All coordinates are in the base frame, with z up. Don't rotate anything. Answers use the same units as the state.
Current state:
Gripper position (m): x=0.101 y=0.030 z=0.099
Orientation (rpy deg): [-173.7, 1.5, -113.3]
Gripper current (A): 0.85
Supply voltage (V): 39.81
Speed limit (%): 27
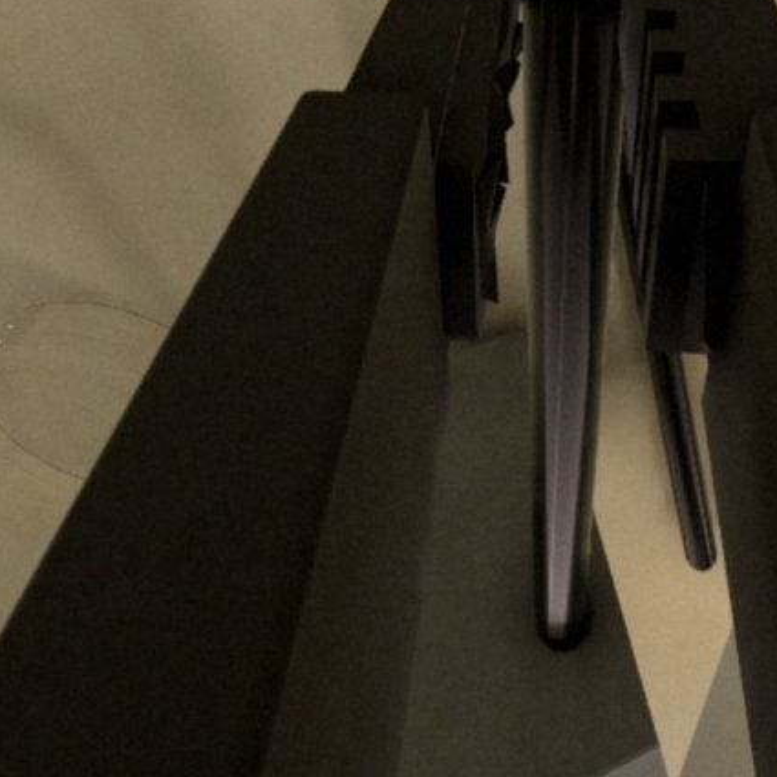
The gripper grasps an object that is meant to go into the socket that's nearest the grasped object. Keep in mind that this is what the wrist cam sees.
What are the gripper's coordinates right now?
x=0.101 y=0.030 z=0.099

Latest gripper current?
0.85 A
